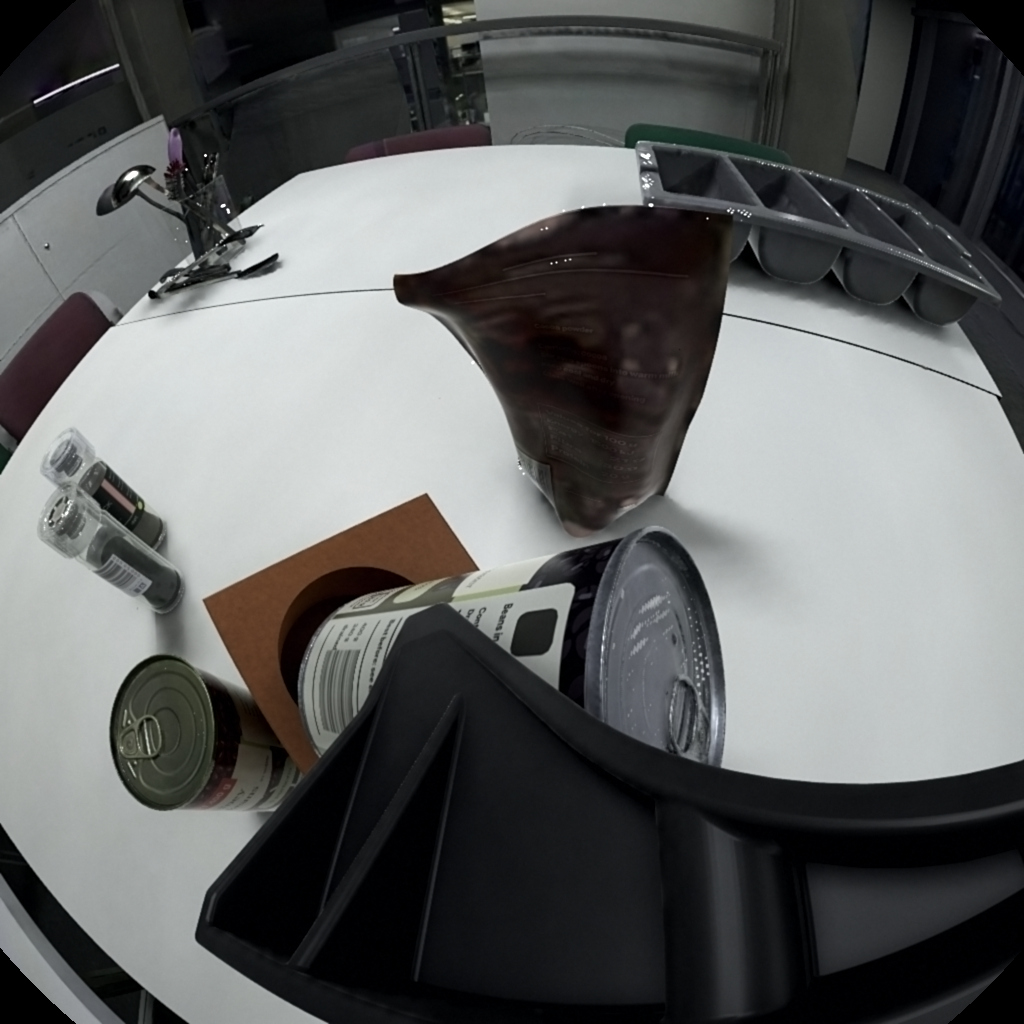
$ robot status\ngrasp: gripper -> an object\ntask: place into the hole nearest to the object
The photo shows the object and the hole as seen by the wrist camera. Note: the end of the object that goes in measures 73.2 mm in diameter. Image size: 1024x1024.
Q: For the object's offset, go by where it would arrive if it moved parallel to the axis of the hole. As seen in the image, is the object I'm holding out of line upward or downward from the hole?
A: downward

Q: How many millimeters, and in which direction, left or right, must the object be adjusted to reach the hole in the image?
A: 5.8 mm, left

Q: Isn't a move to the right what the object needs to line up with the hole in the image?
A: No

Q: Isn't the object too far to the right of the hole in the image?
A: Yes

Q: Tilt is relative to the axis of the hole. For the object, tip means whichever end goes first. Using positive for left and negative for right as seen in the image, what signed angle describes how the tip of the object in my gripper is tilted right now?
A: 25°

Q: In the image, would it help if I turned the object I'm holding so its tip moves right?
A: Yes

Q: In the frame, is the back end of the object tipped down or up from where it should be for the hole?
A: down
